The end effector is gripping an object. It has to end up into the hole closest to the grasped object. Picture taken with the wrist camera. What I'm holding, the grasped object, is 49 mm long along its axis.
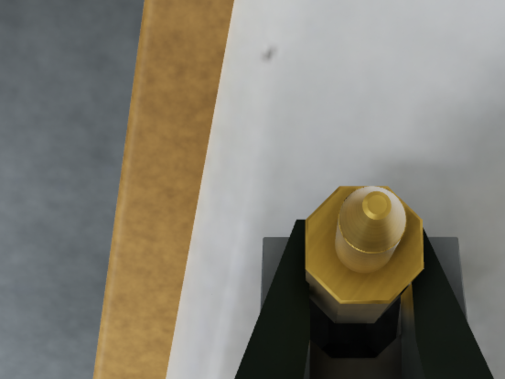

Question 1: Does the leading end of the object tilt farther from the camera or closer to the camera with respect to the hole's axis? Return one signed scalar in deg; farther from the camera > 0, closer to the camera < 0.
26.5
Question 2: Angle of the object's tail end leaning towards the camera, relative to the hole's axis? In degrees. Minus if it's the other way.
26.5
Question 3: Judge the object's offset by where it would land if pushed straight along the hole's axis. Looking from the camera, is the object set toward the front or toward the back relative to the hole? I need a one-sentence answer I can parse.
It is set toward the back.
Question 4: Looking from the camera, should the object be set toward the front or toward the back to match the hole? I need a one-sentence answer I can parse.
It should be set toward the front.
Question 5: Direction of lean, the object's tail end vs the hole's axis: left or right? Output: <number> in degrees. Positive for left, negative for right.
-1.8
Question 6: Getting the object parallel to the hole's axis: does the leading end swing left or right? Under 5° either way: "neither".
neither
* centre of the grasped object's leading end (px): [353, 275]
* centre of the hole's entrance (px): [352, 312]
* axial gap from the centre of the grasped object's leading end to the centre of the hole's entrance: 0.0040 m
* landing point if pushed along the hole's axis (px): [352, 292]
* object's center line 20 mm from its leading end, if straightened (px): [360, 178]
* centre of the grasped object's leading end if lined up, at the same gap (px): [353, 295]
